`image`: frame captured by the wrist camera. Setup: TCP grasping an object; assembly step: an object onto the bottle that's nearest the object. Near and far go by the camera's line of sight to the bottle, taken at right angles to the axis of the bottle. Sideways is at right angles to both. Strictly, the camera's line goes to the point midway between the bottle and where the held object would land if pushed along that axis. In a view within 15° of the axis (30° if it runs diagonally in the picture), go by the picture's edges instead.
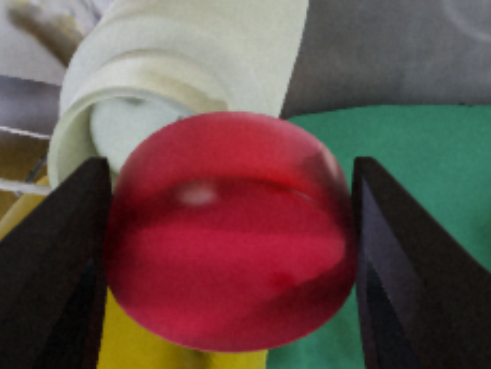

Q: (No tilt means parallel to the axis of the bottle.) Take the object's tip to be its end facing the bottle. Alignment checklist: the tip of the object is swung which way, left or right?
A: left
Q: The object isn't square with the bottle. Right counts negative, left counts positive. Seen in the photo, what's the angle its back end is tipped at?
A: -11°
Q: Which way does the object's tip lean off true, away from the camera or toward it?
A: Toward
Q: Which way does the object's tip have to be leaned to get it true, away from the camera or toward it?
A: Away
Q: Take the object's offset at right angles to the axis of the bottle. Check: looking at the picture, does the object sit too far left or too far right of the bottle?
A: Too far right
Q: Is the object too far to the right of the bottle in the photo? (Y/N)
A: Y
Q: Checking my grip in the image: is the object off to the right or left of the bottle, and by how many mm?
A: Right, 17.2 mm
